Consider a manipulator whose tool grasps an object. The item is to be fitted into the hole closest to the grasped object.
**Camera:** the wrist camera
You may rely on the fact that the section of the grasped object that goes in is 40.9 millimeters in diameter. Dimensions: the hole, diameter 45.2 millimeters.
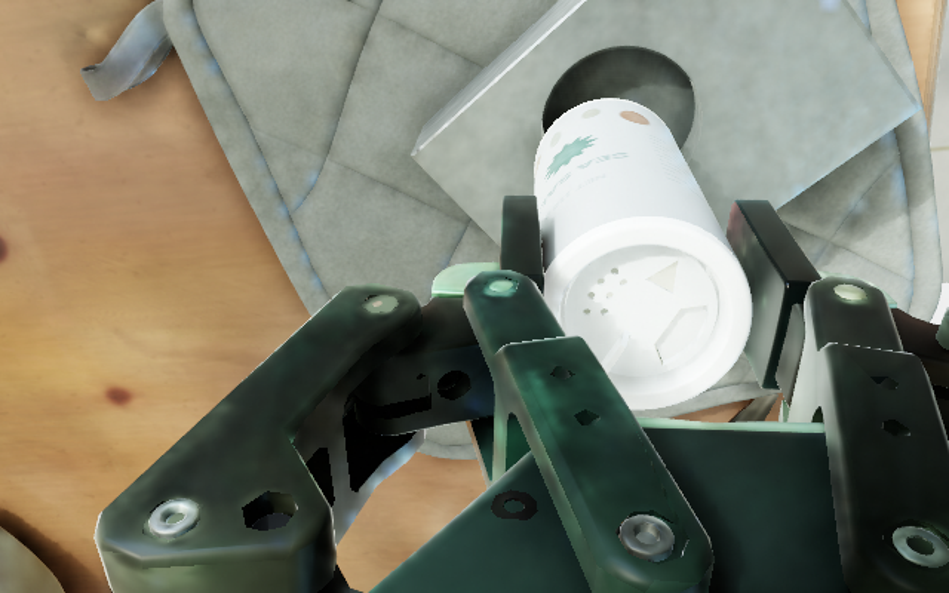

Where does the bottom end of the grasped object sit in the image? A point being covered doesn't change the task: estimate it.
(605, 168)
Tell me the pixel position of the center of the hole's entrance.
(621, 127)
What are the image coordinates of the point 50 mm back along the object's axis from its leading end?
(622, 239)
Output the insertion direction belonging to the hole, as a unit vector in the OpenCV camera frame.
[0.08, -0.49, 0.87]
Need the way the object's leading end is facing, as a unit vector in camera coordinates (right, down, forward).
[0.07, -0.47, 0.88]
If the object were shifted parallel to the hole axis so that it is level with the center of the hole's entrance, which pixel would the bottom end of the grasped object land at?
(605, 164)
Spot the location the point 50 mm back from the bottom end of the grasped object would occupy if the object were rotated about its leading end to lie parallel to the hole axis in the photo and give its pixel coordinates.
(618, 243)
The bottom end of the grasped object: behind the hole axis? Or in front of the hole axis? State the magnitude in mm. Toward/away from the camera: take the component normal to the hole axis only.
behind, 10 mm
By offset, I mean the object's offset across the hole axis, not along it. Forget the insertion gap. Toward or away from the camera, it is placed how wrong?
Too far away from the camera
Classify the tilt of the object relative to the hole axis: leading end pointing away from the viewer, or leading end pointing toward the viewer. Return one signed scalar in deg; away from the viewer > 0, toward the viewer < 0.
+1
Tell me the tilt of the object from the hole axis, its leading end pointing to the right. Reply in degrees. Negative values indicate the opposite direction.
-1
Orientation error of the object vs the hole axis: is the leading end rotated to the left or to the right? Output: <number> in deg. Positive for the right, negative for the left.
-1
